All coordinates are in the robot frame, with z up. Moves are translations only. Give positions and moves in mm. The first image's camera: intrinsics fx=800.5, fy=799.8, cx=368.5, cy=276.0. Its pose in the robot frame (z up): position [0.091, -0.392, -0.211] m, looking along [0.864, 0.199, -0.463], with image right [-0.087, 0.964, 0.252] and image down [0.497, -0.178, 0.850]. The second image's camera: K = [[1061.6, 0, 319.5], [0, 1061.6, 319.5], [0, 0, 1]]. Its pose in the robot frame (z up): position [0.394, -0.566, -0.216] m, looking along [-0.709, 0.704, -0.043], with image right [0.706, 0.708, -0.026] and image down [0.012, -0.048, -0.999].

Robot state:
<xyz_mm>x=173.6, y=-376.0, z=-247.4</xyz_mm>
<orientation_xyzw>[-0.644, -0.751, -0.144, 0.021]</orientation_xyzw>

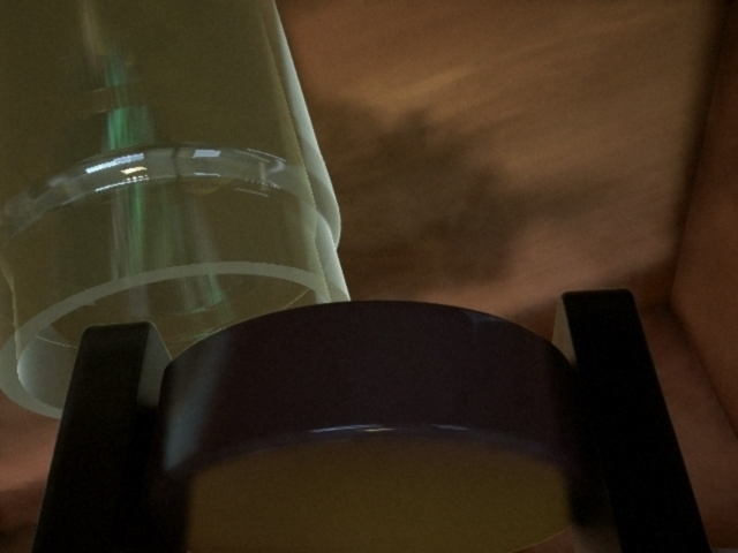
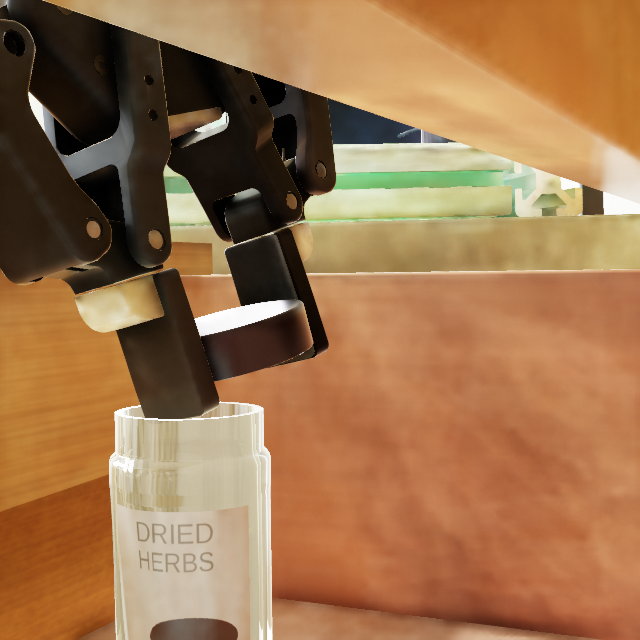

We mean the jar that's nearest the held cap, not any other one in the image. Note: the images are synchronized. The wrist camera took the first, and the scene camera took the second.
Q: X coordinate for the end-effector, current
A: 173.6 mm
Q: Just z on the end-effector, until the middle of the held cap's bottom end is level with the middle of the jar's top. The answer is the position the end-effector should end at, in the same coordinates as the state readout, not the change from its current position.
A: x=173.6, y=-376.0, z=-258.3
